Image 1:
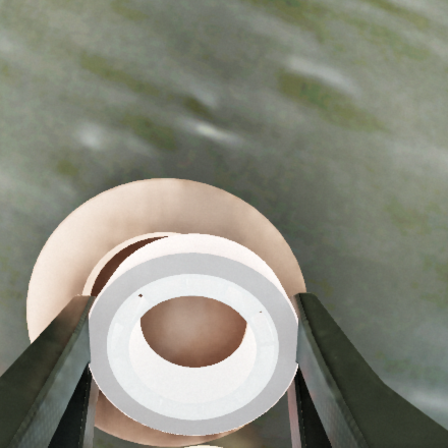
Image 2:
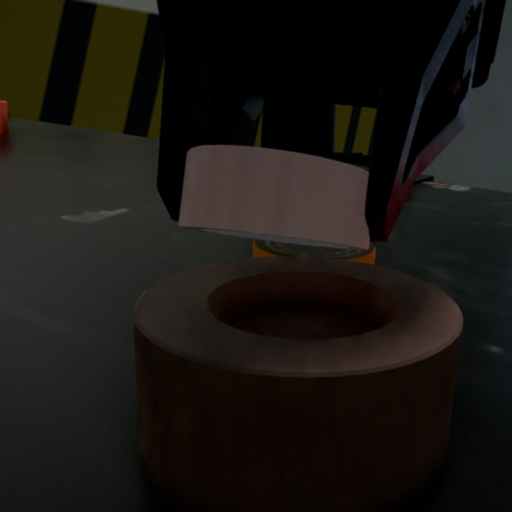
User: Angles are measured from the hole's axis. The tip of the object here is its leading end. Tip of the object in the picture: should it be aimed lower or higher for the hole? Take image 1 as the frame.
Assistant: lower

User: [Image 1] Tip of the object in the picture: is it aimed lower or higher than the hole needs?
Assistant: higher

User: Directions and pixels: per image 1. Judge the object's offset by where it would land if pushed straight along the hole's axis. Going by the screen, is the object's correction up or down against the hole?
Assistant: The correction is up on the screen.

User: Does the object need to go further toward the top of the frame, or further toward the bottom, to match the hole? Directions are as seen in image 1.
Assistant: Further toward the top

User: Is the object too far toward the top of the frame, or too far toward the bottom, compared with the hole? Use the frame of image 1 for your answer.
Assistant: Too far toward the bottom

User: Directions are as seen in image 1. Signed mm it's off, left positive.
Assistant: -7.7 mm

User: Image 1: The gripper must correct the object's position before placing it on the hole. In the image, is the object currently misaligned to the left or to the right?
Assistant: To the right

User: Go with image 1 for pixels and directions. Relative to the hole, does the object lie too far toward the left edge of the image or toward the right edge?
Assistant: It lies too far toward the right edge.
